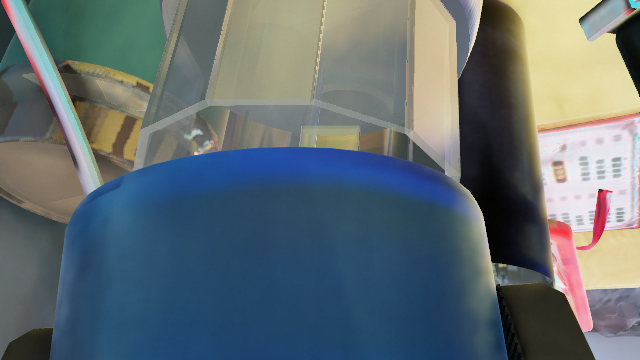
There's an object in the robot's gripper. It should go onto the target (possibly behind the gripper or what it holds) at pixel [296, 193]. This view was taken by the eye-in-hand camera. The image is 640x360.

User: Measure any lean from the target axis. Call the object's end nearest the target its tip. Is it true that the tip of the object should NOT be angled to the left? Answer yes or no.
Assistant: yes

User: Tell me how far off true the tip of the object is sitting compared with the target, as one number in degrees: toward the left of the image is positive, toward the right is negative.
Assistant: 9°

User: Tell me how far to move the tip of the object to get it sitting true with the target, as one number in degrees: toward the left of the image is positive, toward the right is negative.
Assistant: -9°

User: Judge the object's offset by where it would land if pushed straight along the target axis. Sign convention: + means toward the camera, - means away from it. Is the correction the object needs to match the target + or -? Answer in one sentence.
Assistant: The correction is -.

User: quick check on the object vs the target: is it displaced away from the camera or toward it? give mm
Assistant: toward the camera, 3.1 mm

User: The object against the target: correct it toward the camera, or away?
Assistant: away

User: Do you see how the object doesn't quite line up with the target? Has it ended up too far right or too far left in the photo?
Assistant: It's ended up too far left.

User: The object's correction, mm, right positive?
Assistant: 1.4 mm

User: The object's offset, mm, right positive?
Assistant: -1.4 mm
